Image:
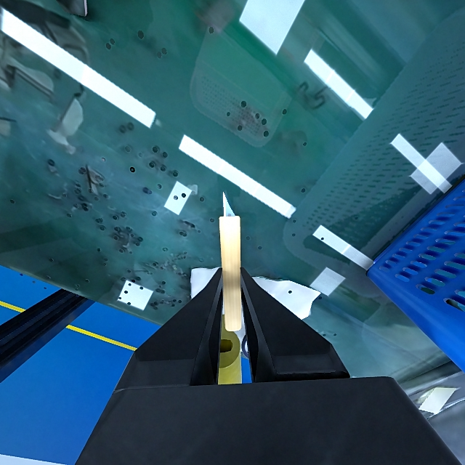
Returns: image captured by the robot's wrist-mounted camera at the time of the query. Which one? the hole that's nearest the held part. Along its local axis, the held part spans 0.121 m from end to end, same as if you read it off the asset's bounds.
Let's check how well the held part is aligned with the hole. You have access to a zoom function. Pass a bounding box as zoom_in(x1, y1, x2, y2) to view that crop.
zoom_in(180, 280, 280, 380)
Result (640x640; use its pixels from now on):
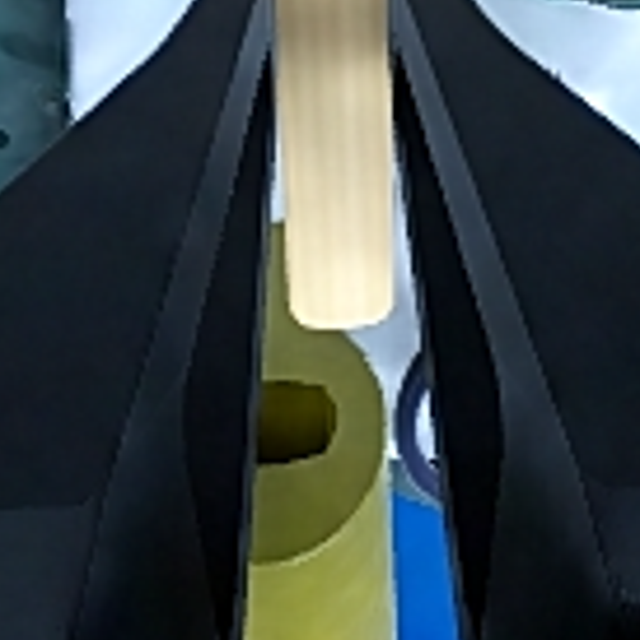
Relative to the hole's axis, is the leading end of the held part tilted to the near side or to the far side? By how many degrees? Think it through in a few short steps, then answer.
Leading end at [341, 311]
30 mm back along its center line: [335, 134]
If it were straight, that would be at [331, 149]
The difference has a component of 14.8 px to the far side
At about 5.98 px/mm, that's 14.8 / 5.98 = 2.5 mm
Its back end leans asin(2.5 / 30) = 5° that way, so its leading end points to the near side
So: Near side, 5 degrees
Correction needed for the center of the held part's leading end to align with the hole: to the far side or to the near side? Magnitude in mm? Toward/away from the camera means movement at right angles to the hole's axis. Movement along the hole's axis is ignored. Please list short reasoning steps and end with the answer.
Leading end at [341, 311], hole at [271, 421]
Gap along the axis ≈ 26.1 mm
Pushed straight in, it lands at [349, 434]
Its miss has a component of 26.1 px to the near side
Scale that way ≈ 7.18 px/mm
Offset = 26.1 / 7.18 = 3.6 mm
So: Far side, 3.6 mm
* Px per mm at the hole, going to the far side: 7.1
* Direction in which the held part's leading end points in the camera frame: [0.03, 0.97, 0.23]
